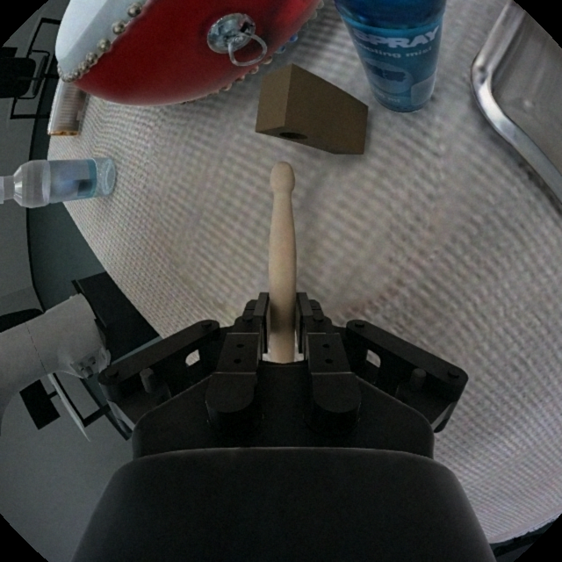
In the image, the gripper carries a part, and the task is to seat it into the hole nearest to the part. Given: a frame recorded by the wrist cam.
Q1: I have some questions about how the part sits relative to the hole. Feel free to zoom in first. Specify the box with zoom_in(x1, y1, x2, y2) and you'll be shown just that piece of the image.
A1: zoom_in(180, 100, 340, 260)
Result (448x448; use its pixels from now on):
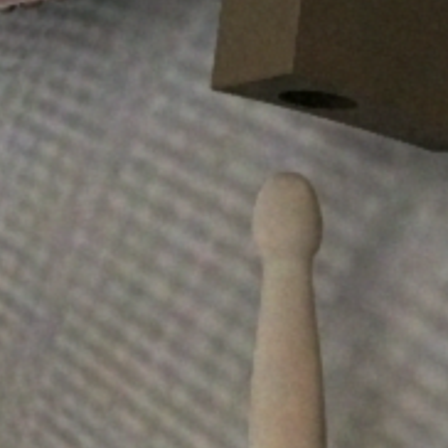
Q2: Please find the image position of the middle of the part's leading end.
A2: (287, 172)
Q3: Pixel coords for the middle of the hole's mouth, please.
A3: (318, 100)
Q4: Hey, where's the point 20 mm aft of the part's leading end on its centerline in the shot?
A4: (287, 273)
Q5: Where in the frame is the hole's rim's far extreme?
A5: (316, 108)
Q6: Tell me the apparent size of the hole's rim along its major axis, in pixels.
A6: 81
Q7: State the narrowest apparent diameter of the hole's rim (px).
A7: 17
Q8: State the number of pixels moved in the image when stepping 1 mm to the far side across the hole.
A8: 1.2
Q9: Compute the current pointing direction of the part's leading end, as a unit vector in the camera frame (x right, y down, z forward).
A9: [0.00, -0.96, -0.28]
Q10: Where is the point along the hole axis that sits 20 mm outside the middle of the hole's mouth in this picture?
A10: (305, 205)
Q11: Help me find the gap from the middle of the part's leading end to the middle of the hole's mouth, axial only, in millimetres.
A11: 13.3
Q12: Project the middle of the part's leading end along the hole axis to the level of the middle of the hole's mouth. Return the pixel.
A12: (295, 106)
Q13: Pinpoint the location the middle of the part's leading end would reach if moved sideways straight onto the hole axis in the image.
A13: (309, 169)
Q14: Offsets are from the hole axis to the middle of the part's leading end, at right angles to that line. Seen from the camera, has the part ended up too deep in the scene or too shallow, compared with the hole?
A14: Too deep
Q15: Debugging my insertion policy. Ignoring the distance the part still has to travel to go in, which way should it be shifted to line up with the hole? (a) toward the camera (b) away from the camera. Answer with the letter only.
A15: a
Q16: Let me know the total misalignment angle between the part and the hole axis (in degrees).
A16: 8
